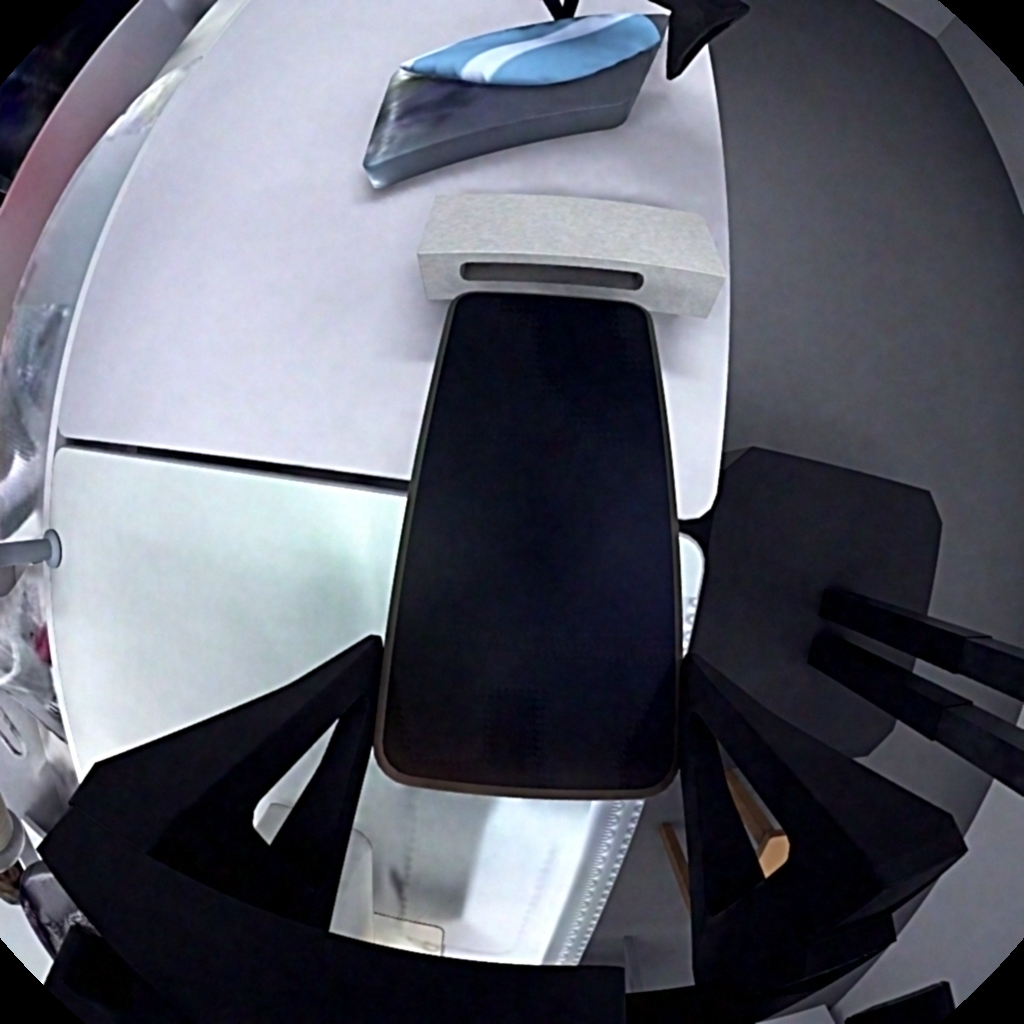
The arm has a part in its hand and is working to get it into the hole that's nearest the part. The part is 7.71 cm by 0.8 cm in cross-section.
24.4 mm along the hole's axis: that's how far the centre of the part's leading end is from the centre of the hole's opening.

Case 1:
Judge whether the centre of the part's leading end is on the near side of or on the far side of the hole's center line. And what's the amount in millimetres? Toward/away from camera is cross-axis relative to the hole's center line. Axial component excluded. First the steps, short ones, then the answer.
Leading end at (551, 298), hole at (552, 274)
Gap along the axis ≈ 24.4 mm
Pushed straight in, it lands at (551, 260)
Its miss has a component of 13.1 px to the near side
Scale that way ≈ 1.76 px/mm
Offset = 13.1 / 1.76 = 7.4 mm
=> Near side, 7.4 mm
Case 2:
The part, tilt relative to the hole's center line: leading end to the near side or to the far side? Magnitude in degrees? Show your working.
If it were straight, the part would be seen about 42° from end-on
It's seen about 39° from end-on
Its rear end leans 42 - 39 = 3° to the near side, so its leading end points to the far side
=> Far side, 3°
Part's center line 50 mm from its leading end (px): (548, 398)
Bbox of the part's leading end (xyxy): [463, 288, 639, 312]
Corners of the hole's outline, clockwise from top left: (458, 262), (646, 273), (641, 291), (460, 280)
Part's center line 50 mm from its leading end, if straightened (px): (551, 403)
